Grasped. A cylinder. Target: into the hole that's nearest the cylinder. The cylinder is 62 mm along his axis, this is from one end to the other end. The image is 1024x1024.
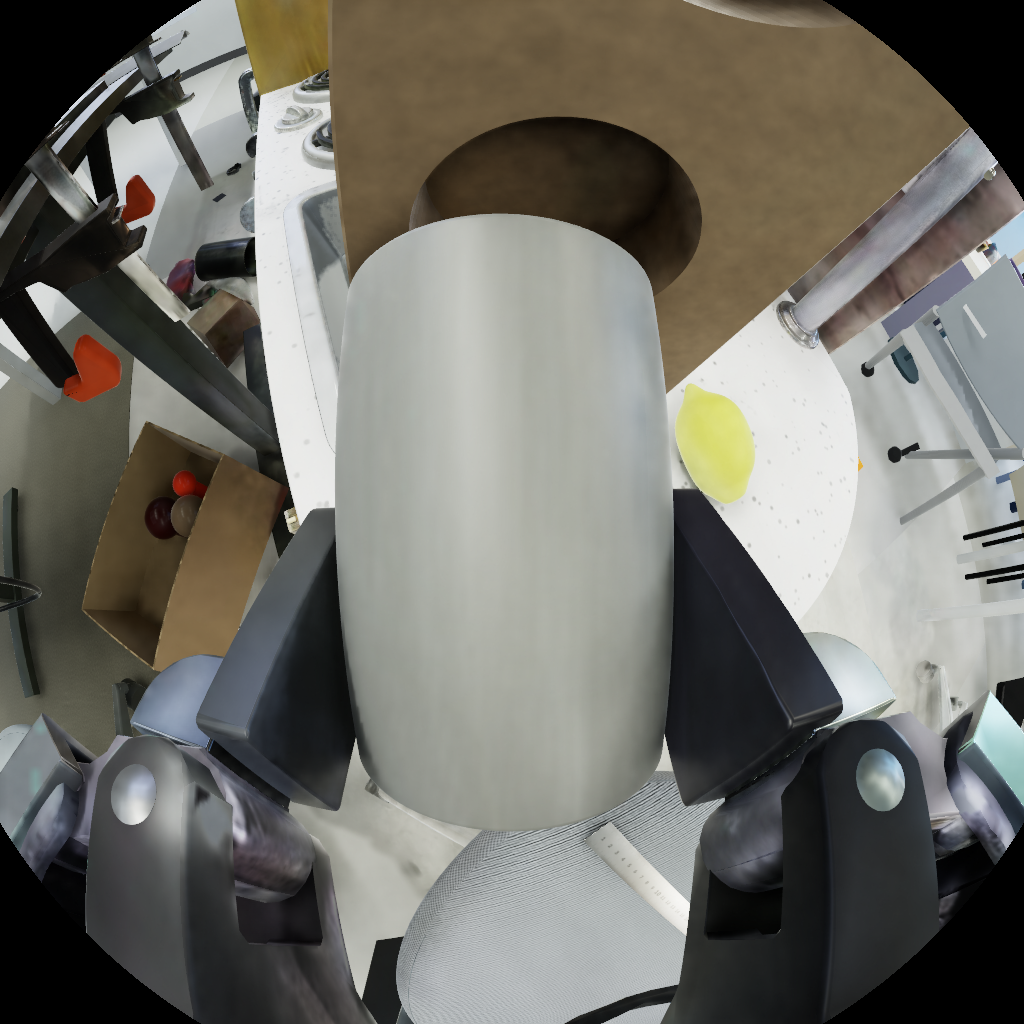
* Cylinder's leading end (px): (499, 304)
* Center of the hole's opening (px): (557, 241)
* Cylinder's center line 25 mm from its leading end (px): (502, 474)
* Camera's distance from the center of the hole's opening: 6.7 cm
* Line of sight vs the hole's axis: 41°
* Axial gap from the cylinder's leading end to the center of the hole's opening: 10.3 mm
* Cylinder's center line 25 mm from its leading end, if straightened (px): (500, 466)
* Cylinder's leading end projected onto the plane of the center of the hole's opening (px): (499, 257)
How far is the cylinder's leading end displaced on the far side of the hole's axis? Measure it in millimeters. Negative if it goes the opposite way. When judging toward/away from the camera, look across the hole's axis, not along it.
2.9
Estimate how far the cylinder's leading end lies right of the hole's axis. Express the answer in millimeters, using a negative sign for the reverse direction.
-9.2
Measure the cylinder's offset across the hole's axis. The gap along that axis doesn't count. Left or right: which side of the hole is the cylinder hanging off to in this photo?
left
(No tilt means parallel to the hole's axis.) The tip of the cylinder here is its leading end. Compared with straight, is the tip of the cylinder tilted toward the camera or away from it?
The tip is tilted 11° toward the camera.
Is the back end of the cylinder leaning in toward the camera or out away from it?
away
